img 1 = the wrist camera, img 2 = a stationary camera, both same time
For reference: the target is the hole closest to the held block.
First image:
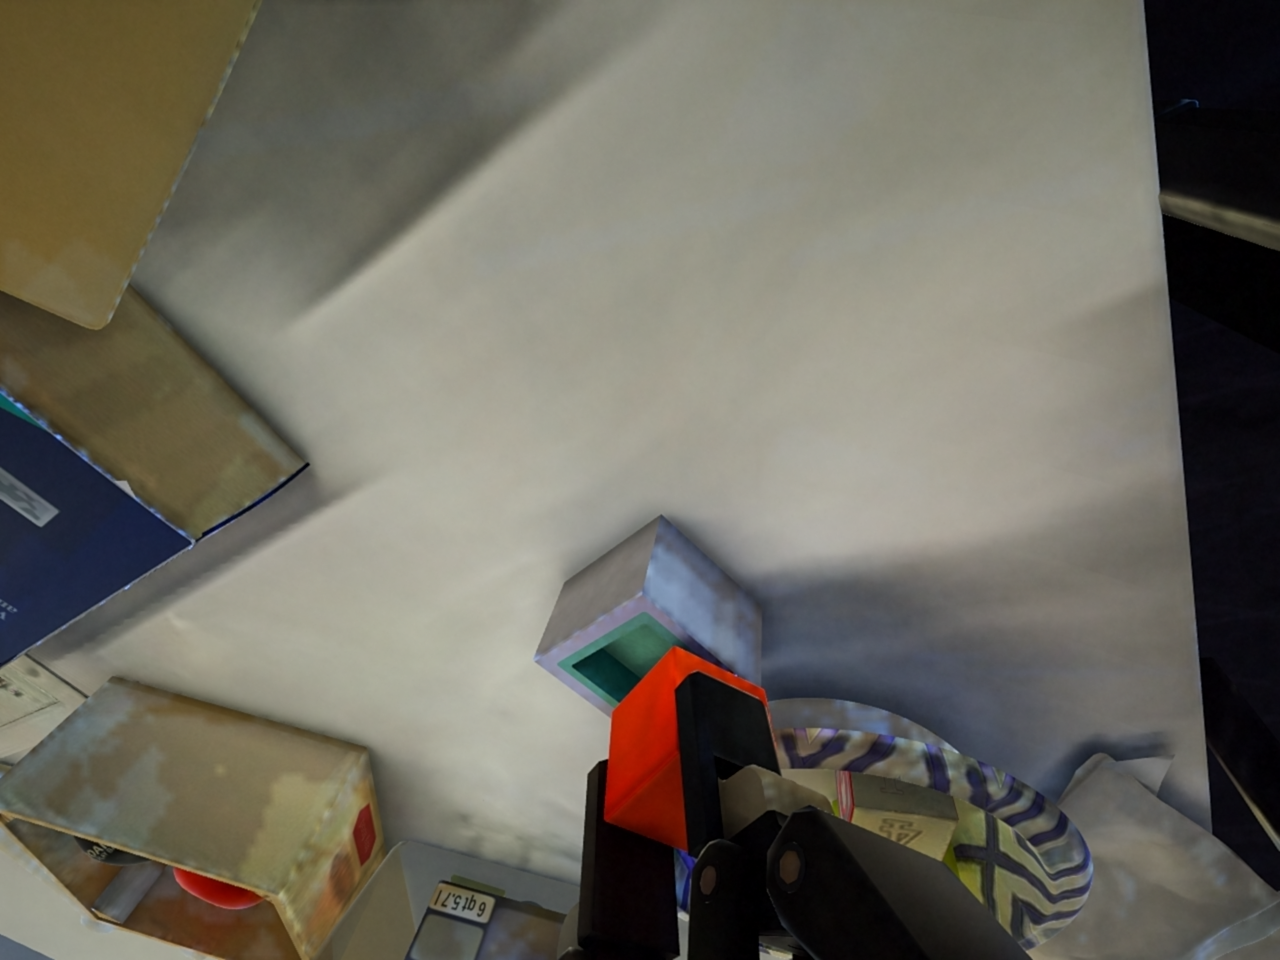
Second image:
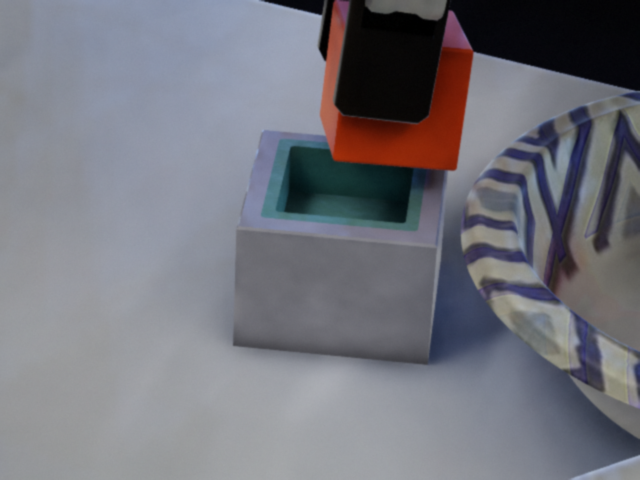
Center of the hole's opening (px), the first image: (644,676)
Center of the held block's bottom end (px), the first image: (687,700)
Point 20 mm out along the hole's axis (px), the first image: (631,741)
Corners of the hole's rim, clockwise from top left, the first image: (570,665), (645,622), (722,686), (644,722)
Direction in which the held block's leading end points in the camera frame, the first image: [0.01, -0.49, 0.87]
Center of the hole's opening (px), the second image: (346,183)
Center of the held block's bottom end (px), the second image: (386,144)
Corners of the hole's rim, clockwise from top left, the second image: (290,145), (415,157), (405,223), (275,211)
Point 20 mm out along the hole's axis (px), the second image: (350,109)
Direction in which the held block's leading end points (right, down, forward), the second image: [-0.13, 0.92, 0.38]
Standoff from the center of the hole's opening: 6.3 mm
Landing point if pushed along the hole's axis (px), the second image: (384,166)
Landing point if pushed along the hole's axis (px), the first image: (689,680)
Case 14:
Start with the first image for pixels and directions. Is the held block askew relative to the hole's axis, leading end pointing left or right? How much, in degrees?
9.3° left
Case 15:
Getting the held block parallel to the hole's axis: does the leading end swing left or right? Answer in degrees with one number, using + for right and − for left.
9.3
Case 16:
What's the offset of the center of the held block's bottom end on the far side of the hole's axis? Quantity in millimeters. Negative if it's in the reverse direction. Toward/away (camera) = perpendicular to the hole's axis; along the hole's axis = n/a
-1.9
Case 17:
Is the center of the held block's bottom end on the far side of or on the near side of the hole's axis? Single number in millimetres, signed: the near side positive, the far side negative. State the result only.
1.9
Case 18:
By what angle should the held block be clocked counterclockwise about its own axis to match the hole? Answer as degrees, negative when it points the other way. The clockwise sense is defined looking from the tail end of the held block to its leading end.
-11.6
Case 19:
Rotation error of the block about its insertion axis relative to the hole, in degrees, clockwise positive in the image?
-11.6
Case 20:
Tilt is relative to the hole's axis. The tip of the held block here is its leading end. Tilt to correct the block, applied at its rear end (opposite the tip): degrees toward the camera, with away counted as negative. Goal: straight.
-5.2°
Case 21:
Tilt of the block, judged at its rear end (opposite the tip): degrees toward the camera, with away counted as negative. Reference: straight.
5.2°
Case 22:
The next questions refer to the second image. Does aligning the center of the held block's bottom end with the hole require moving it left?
Yes
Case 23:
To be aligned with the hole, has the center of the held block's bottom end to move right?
No
